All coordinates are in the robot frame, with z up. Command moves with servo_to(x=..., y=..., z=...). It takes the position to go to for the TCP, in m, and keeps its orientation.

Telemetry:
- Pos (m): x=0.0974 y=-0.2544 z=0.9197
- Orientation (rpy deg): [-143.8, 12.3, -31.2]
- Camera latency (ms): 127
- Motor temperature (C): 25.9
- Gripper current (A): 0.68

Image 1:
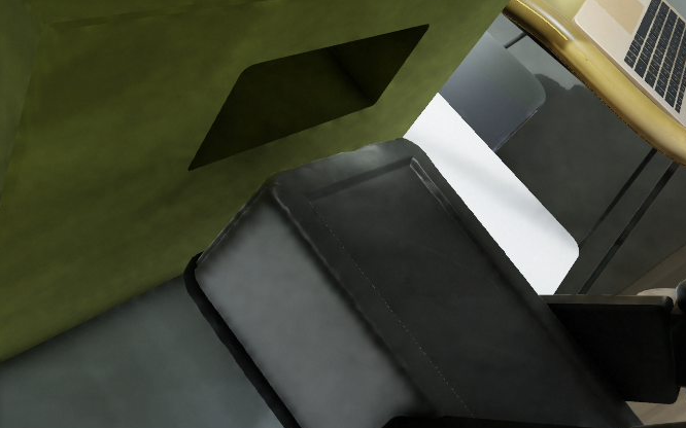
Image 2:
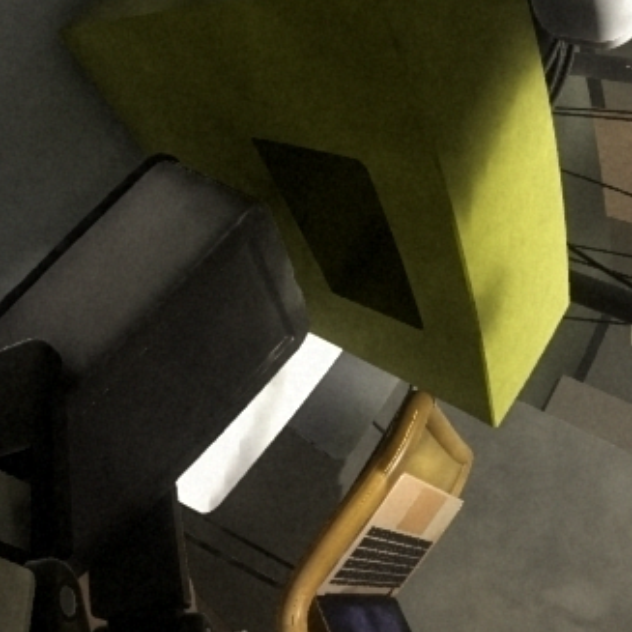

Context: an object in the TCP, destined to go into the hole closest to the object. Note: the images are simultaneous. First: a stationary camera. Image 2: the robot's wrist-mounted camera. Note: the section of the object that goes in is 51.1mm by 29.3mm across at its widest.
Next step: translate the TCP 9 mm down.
servo_to(x=0.0974, y=-0.2544, z=0.9107)
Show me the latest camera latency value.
127 ms
